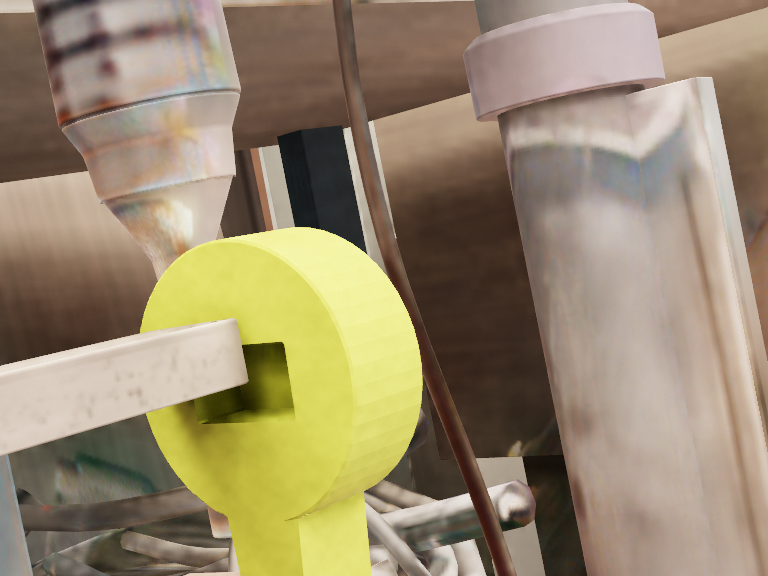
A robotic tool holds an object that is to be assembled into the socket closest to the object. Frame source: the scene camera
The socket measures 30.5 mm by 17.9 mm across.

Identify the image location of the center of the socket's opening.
(239, 384)

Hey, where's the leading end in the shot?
(198, 356)

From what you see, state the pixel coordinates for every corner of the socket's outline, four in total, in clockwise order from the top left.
(185, 349), (283, 341), (296, 420), (197, 424)

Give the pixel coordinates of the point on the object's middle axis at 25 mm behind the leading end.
(121, 376)

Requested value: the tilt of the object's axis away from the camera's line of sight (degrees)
44

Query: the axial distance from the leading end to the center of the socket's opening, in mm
0

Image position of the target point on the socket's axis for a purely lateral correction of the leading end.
(238, 384)

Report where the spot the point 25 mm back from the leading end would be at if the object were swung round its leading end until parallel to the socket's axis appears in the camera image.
(119, 376)

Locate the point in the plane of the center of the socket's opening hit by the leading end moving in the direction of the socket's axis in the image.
(199, 356)

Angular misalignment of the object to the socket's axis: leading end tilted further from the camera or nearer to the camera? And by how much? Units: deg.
1 degree further

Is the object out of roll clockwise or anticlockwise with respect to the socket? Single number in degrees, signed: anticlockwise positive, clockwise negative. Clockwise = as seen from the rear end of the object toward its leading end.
+3

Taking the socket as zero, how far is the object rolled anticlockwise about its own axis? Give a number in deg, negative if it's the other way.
+3

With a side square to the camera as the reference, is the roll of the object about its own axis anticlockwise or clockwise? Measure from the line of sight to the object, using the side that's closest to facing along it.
clockwise

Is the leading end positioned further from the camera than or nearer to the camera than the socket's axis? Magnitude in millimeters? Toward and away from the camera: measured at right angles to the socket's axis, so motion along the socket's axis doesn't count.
10 mm further

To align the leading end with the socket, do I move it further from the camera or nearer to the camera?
nearer
